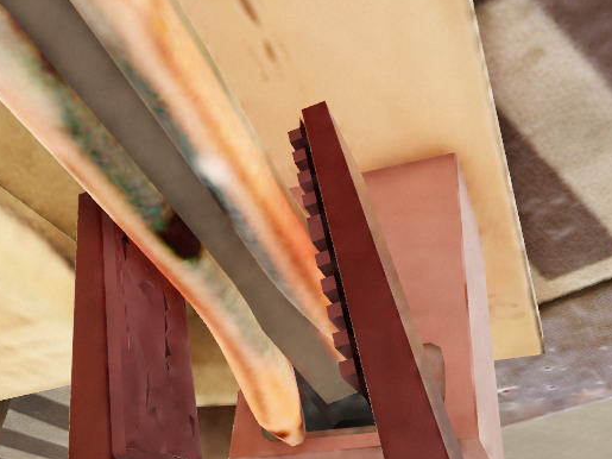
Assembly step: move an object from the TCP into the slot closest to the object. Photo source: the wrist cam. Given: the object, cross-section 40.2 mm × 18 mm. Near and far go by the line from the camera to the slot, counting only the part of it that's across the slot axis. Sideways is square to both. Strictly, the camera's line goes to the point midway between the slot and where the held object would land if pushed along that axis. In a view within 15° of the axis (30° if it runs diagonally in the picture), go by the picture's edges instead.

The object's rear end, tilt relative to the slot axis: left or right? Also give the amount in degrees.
1.2 deg right
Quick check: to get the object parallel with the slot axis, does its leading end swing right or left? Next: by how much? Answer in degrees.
1.2 deg right
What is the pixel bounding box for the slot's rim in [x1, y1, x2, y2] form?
[273, 349, 431, 435]
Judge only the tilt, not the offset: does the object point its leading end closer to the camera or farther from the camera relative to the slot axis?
Farther
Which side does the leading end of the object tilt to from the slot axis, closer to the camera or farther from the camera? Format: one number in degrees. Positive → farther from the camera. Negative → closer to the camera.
2.1
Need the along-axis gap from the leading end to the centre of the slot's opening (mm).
2
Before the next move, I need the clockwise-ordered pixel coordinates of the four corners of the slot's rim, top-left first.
(280, 368), (428, 349), (431, 419), (273, 435)
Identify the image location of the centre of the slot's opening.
(350, 392)
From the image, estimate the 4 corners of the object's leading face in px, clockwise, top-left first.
(271, 386), (404, 331), (428, 391), (286, 449)
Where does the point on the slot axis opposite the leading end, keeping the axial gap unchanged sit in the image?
(347, 388)
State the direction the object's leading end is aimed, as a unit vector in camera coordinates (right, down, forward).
[0.29, 0.54, 0.79]
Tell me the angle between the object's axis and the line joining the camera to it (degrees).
29.6
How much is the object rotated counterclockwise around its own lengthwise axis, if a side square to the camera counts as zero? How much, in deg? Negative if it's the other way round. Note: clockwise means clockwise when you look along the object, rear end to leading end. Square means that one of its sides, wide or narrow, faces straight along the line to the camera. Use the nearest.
-16.9
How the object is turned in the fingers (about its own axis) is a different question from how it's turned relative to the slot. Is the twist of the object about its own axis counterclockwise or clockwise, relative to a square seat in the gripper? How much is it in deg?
6.6 deg counterclockwise
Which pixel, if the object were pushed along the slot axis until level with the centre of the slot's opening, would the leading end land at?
(349, 392)
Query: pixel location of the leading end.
(346, 389)
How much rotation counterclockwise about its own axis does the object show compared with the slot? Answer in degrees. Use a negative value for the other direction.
18.2
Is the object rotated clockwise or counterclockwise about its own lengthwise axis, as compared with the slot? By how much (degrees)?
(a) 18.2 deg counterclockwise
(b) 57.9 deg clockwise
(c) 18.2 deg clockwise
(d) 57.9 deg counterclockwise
a
